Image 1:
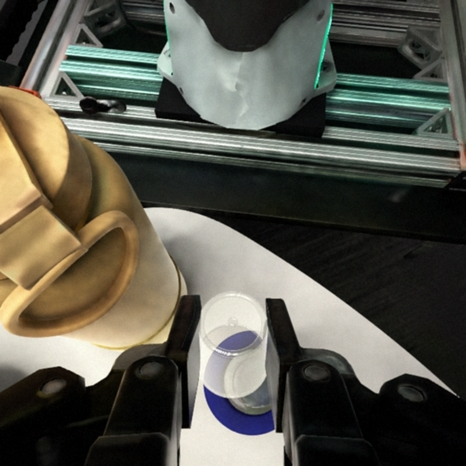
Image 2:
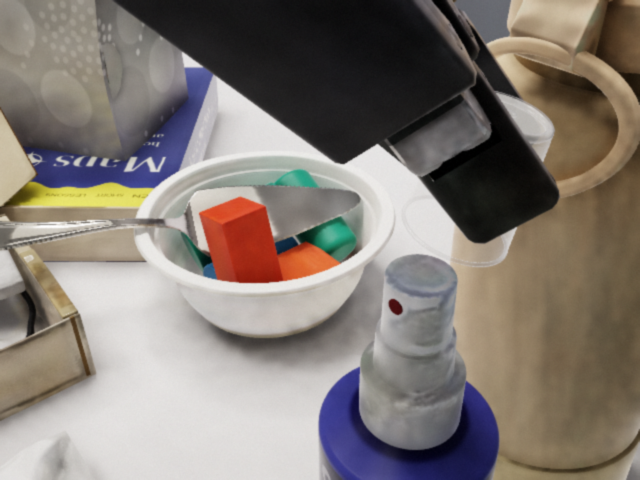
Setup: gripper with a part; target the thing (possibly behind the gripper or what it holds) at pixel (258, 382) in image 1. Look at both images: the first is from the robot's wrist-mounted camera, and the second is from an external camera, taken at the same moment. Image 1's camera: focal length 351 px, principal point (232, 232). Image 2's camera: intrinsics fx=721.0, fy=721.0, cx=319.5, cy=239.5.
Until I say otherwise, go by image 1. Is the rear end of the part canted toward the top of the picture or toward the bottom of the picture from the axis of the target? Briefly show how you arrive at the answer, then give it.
Leading end at (232, 358)
30 mm back along its center line: (232, 325)
If it were straight, that would be at (231, 354)
The difference has a component of 28.8 px toward the top of the picture
At about 3.49 px/mm, that's 28.8 / 3.49 = 8.3 mm
Its rear end leans asin(8.3 / 30) = 16° that way, so its leading end points toward the bottom of the picture
So: Up

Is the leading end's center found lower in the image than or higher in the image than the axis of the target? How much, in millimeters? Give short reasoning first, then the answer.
Leading end at (232, 358), target at (258, 382)
Gap along the axis ≈ 6.2 mm
Pushed straight on, it lands at (232, 359)
Its miss has a component of 22.9 px toward the top of the picture
Scale that way ≈ 2.8 px/mm
Offset = 22.9 / 2.8 = 8.2 mm
So: Higher, 8.2 mm

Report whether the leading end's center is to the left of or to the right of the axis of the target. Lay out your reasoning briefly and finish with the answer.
Leading end at (232, 358), target at (258, 382)
Gap along the axis ≈ 6.2 mm
Pushed straight on, it lands at (232, 359)
Its miss has a component of 25.8 px left
Scale that way ≈ 2.61 px/mm
Offset = 25.8 / 2.61 = 9.9 mm
So: Left
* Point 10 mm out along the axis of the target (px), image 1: (260, 382)
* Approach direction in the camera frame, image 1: [0.00, 0.38, 0.93]
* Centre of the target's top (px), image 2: (420, 274)
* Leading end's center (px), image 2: (454, 230)
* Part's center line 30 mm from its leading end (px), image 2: (504, 124)
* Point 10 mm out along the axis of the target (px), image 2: (423, 240)
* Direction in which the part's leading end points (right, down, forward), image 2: [-0.27, 0.77, 0.58]
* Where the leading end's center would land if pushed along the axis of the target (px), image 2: (451, 251)
